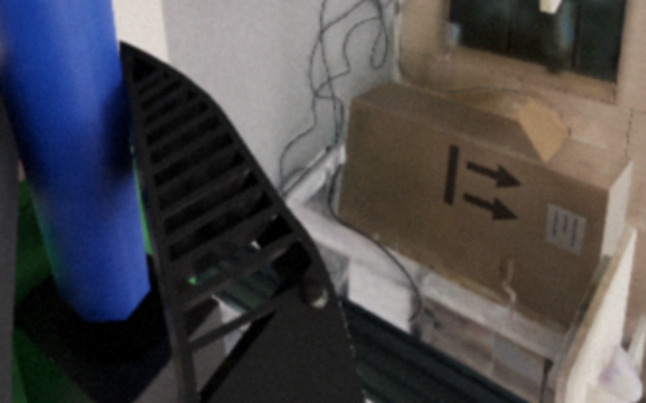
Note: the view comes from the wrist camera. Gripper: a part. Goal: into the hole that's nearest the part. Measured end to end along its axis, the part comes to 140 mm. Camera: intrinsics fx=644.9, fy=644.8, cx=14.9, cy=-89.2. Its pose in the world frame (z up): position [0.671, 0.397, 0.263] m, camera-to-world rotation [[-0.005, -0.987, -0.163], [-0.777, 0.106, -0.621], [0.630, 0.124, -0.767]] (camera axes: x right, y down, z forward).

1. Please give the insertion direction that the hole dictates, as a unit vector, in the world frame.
[-0.97, -0.23, -0.01]
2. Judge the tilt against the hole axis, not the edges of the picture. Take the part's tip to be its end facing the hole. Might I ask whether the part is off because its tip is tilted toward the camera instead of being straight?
No
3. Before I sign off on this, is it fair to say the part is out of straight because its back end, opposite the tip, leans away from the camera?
No
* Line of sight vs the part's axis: 27 degrees
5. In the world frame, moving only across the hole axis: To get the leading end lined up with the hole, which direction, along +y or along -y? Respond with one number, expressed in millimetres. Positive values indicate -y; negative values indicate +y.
-1.3
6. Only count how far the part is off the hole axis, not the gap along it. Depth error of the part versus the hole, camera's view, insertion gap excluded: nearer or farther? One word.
farther
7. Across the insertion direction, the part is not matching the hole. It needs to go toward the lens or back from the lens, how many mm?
Toward the lens, 2.4 mm.
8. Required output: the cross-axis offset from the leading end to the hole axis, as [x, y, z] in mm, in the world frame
[-0.3, 1.3, 2.0]
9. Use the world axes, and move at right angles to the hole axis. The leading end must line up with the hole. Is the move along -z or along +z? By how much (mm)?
+z, 2.0 mm
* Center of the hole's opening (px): (109, 308)
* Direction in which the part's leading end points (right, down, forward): [0.18, 0.82, 0.54]
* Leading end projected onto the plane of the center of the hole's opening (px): (107, 299)
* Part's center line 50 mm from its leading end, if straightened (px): (72, 106)
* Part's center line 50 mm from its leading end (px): (77, 150)
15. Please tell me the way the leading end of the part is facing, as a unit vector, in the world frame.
[-0.90, -0.39, -0.20]
